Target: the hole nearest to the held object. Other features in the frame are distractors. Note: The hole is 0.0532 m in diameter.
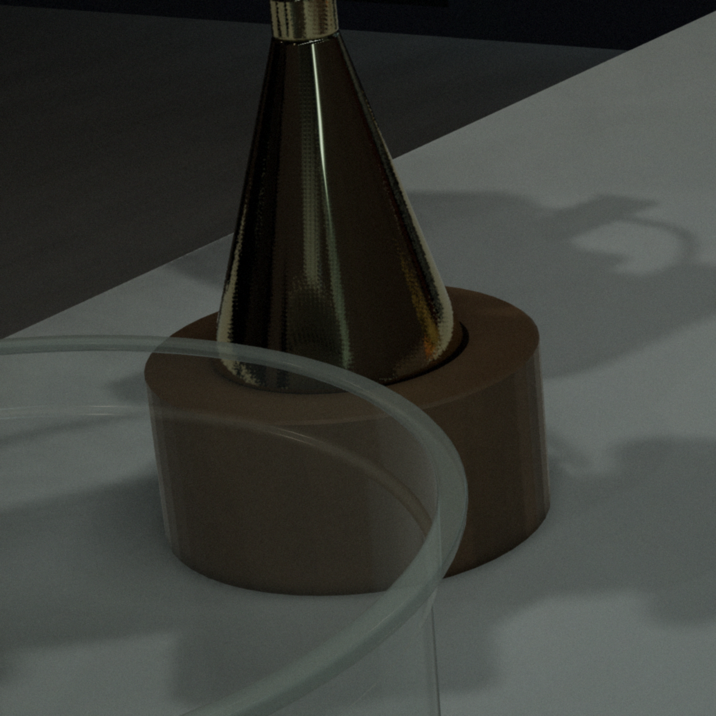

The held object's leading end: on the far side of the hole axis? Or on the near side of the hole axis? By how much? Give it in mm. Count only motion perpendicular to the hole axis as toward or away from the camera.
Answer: near side, 0.3 mm
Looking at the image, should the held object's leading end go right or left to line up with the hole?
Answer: right
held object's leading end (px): [336, 345]
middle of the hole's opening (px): [341, 346]
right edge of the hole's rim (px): [468, 333]
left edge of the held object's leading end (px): [210, 358]
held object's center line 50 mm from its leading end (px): [313, 112]
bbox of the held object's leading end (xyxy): [210, 302, 462, 393]
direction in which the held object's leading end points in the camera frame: [0.09, 0.93, 0.36]
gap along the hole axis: 0.4 mm
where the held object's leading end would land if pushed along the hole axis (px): [336, 347]
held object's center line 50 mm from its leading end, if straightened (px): [312, 111]
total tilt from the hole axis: 1 degree
